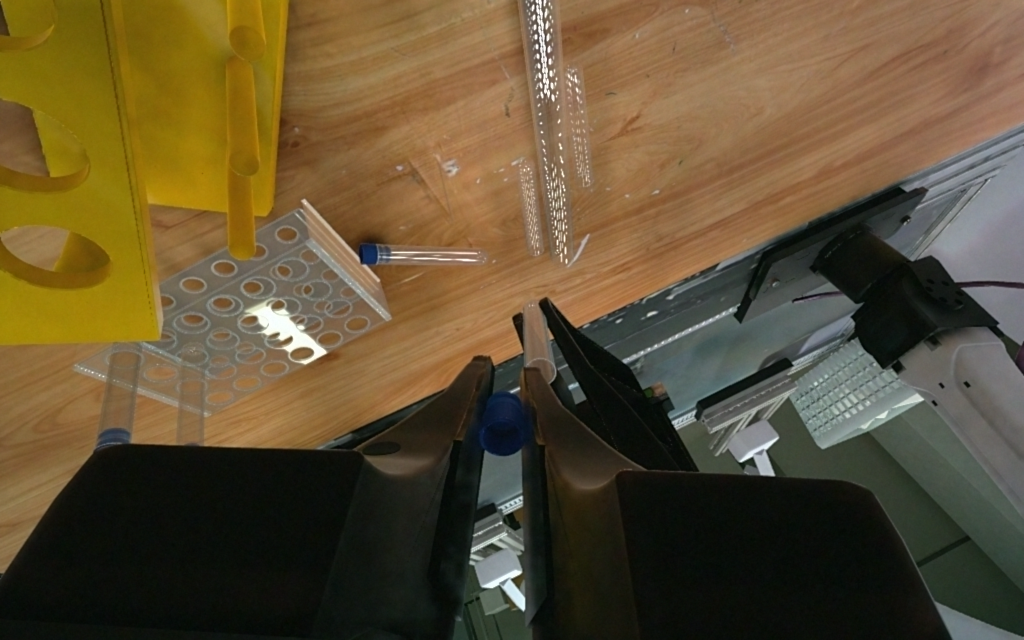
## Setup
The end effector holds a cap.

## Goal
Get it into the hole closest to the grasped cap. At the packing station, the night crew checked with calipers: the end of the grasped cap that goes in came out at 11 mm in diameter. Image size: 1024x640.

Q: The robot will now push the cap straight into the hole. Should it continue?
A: No. Tilt the cap's rear end 2° to the near side, pivoting on its leading end. Move the cap 12.5 mm right and 5.3 mm to the far side. Then slide it straight in.
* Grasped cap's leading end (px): [504, 403]
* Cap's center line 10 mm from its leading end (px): [503, 423]
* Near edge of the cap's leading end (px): [503, 388]
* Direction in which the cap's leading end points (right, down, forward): [0.02, -0.39, 0.92]
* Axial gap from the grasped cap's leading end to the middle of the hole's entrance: 30.3 mm
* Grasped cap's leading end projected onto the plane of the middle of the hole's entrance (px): [506, 360]
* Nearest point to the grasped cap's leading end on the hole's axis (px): [544, 417]
